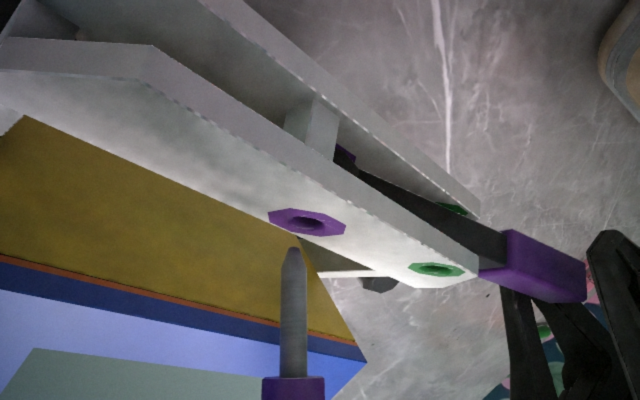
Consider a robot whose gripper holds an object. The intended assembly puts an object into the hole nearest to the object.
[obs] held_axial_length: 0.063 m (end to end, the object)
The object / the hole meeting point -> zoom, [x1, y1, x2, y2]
[200, 170, 400, 370]
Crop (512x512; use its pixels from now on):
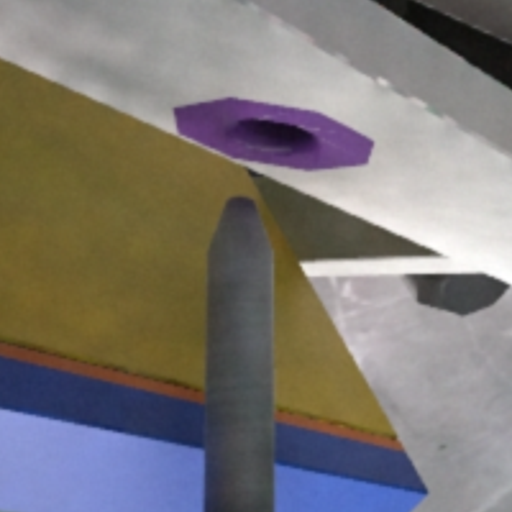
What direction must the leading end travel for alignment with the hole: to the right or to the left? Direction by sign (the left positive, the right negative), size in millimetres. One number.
-1.9
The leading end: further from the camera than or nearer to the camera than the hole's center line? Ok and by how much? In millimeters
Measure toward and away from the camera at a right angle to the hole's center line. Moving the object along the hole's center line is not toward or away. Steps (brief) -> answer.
Leading end at (240, 198), hole at (273, 137)
Gap along the axis ≈ 3.7 mm
Pushed straight in, it lands at (247, 159)
Its miss has a component of 26.5 px further from the camera
Scale that way ≈ 3.25 px/mm
Offset = 26.5 / 3.25 = 8.2 mm
Final answer: further, 8.2 mm
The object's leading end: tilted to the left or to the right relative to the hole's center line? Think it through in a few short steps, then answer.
Leading end at (240, 198)
20 mm back along its center line: (239, 427)
If it were straight, that would be at (198, 423)
The difference has a component of 41.1 px to the right
At about 11.72 px/mm, that's 41.1 / 11.72 = 3.5 mm
Its back end leans asin(3.5 / 20) = 10° that way, so its leading end points to the left
Final answer: left
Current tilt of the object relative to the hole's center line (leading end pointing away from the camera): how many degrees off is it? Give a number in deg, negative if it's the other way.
-1
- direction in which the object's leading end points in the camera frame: [-0.02, -0.95, 0.32]
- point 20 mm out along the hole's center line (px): (231, 373)
